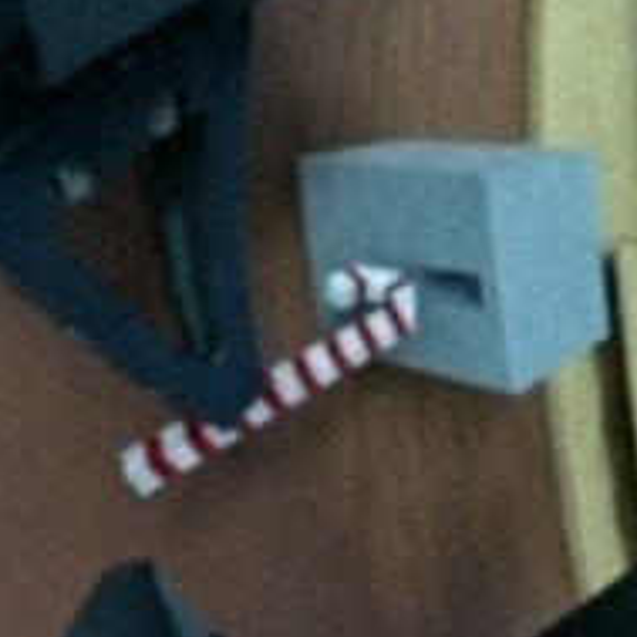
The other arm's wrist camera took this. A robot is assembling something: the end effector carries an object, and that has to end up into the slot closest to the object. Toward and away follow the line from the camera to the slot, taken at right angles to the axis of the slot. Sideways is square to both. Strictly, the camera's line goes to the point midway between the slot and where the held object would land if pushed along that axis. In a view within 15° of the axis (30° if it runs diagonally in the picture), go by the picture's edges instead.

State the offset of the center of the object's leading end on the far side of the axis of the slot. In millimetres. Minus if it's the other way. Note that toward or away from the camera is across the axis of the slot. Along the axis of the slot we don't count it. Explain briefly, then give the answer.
Leading end at (402, 287), slot at (445, 286)
Gap along the axis ≈ 3.1 mm
Pushed straight in, it lands at (410, 285)
Its miss has a component of 31.8 px further from the camera
Scale that way ≈ 2.3 px/mm
Offset = 31.8 / 2.3 = 13.8 mm
Final answer: 13.8
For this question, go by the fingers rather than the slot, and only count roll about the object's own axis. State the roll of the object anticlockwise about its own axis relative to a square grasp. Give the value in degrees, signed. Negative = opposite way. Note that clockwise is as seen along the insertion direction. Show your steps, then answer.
Across its leading end, its midline runs from (390, 277) to (416, 297)
Square in the fingers, that would run from (390, 285) to (415, 289)
So it's rolled about 26° clockwise
Final answer: -26
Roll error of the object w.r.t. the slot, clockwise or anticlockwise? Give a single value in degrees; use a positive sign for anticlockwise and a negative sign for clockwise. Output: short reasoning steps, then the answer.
Across its leading end, its midline runs from (390, 277) to (416, 297)
Matched to the slot, that would run from (390, 285) to (415, 290)
So it's rolled about 25° clockwise
Final answer: -25
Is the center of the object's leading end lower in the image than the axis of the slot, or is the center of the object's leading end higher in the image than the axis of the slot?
Higher
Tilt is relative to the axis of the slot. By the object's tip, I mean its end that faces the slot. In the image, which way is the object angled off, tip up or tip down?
Tip up
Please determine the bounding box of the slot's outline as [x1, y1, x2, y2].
[408, 263, 484, 311]
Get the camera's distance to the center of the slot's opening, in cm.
22.0 cm
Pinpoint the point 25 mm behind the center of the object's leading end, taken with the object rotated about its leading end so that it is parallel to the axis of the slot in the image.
(337, 311)
